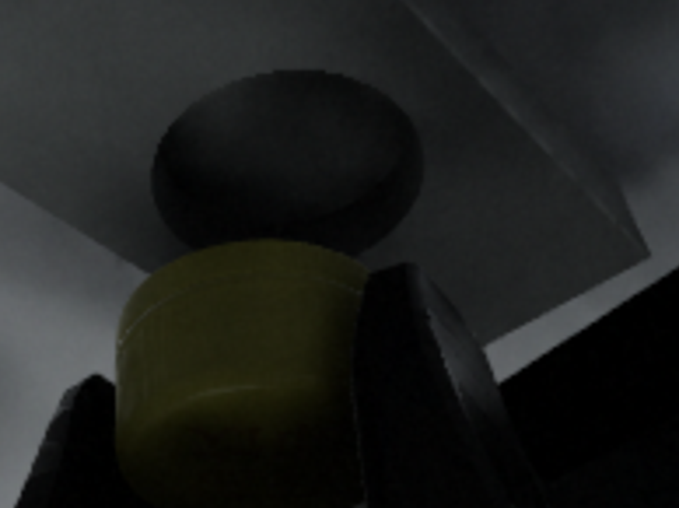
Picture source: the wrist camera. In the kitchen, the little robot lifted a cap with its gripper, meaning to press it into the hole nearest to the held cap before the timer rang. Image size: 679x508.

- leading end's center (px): [257, 332]
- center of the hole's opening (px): [288, 181]
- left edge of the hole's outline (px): [152, 195]
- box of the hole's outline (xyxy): [151, 69, 423, 273]
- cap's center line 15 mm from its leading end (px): [265, 451]
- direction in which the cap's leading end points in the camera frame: [-0.06, -0.73, 0.68]
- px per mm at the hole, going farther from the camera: 5.8
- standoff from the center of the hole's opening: 21.1 mm
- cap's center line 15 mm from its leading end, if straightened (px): [266, 449]
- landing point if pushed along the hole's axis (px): [247, 201]
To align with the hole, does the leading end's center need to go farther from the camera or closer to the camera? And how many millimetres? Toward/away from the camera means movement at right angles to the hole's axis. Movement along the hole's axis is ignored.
closer, 2.7 mm
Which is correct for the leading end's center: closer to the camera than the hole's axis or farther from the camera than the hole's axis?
farther
